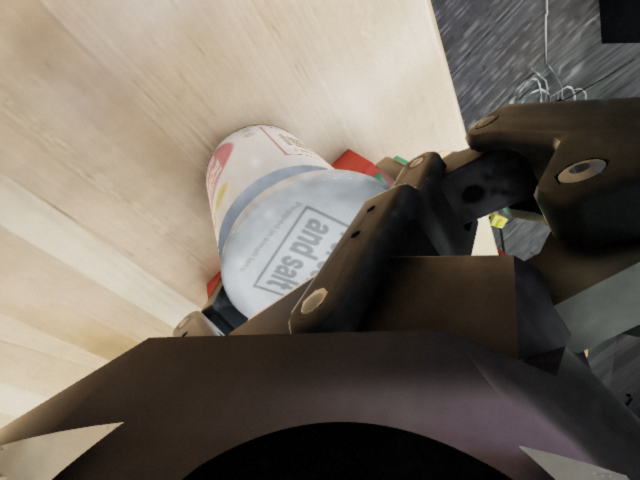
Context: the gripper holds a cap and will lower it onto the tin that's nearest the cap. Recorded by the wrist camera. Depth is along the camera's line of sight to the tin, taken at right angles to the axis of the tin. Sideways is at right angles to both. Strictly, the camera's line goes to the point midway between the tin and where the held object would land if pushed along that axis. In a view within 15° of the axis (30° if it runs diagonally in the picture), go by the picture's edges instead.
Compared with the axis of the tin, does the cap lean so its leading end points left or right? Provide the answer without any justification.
right

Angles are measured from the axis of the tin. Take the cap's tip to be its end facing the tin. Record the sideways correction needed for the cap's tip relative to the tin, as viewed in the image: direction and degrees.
Left, 11°

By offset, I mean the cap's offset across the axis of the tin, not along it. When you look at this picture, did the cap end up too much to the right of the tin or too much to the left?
right

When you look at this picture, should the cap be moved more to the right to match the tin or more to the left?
left

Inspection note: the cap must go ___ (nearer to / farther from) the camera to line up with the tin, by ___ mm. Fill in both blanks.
Farther from, 4 mm
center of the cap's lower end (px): (324, 259)
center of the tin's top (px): (298, 240)
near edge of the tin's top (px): (257, 178)
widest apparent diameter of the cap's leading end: 195 px
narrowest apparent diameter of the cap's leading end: 152 px
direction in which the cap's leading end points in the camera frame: [-0.18, -0.55, 0.81]
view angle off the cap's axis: 39°
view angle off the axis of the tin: 35°
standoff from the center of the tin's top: 27 mm
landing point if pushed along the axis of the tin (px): (303, 229)
